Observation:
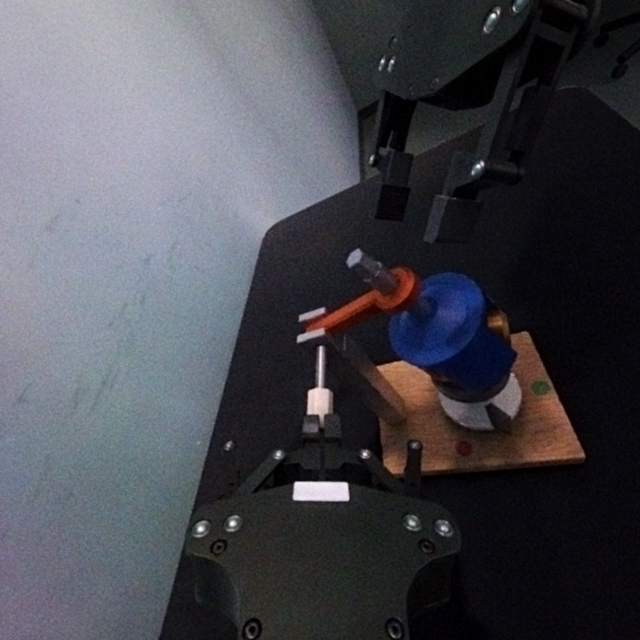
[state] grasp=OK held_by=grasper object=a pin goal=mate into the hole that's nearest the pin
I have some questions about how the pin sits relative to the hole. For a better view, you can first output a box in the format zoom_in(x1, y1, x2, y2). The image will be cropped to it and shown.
zoom_in(270, 310, 370, 410)
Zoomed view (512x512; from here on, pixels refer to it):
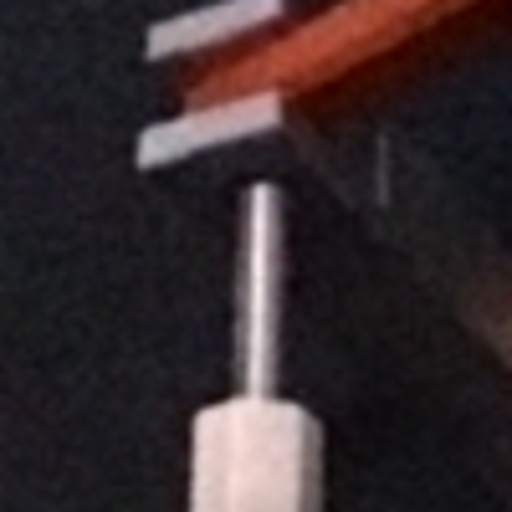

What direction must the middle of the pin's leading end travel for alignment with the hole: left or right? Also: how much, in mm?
2 mm left

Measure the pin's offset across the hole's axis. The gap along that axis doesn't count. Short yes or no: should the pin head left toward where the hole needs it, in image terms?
Yes

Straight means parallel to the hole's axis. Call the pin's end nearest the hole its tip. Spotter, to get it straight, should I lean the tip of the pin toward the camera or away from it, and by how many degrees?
Away from the camera, 8°

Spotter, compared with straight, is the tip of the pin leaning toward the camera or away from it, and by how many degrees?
Toward the camera, 8°

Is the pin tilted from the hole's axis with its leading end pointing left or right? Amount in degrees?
0°

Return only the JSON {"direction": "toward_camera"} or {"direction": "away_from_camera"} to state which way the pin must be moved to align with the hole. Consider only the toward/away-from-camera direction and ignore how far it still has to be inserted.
{"direction": "away_from_camera"}
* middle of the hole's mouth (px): x=246, y=187
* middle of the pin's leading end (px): x=265, y=189
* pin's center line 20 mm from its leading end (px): x=261, y=348
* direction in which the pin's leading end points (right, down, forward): [0.03, -0.87, 0.49]
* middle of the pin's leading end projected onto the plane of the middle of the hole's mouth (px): x=266, y=170
